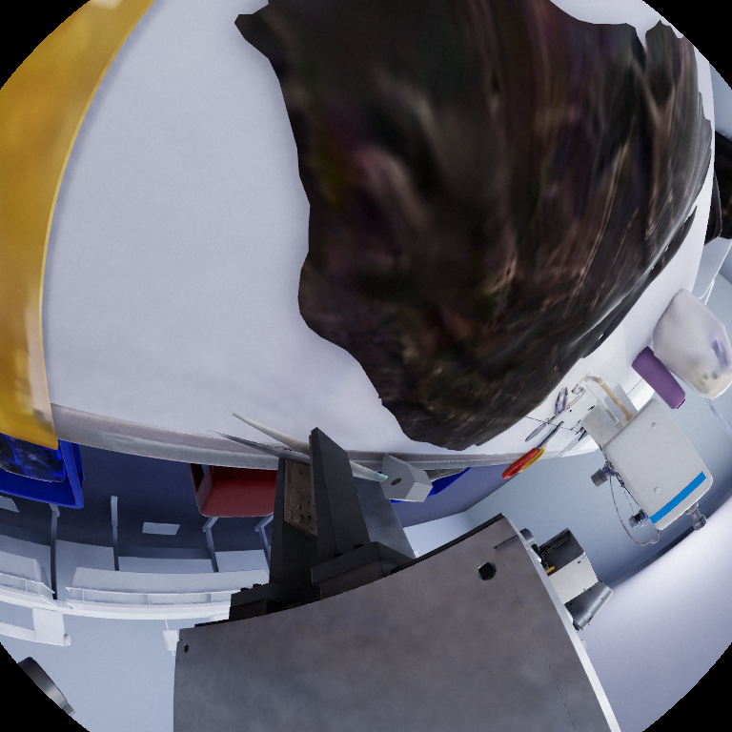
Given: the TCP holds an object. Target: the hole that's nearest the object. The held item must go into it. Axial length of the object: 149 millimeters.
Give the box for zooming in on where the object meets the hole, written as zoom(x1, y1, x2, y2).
zoom(360, 450, 460, 550)
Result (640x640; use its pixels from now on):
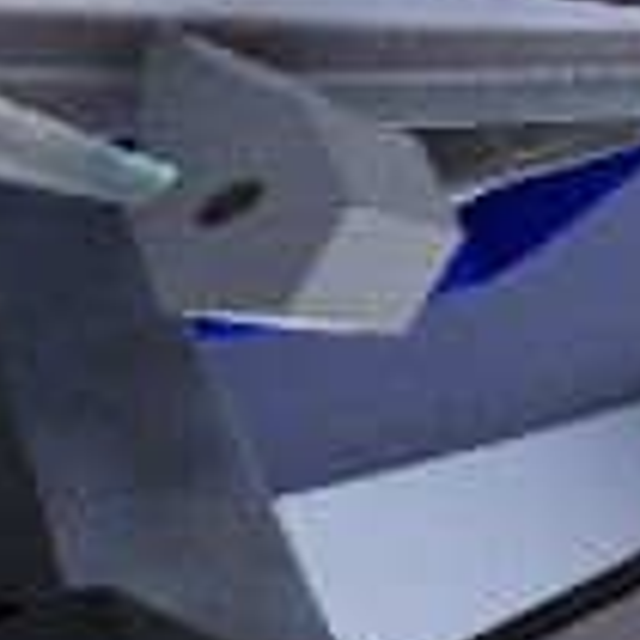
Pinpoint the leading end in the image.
[150, 187]
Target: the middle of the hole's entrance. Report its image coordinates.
[231, 203]
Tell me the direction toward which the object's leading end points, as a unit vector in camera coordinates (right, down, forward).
[0.48, 0.43, 0.77]
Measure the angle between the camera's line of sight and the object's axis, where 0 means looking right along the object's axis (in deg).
27
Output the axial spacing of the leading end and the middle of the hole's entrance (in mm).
31
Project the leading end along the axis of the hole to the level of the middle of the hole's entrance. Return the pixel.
[261, 214]
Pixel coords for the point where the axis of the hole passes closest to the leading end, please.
[118, 174]
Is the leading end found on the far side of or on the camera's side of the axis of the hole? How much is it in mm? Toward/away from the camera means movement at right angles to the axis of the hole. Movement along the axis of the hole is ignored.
5 mm to the camera's side
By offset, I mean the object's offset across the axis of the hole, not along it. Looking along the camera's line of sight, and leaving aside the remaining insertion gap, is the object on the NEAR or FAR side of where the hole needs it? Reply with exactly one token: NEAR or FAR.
NEAR
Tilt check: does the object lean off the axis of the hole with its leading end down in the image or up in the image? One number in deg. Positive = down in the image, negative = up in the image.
+1
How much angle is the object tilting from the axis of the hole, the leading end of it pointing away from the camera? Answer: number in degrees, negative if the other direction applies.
+2
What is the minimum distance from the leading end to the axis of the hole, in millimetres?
5
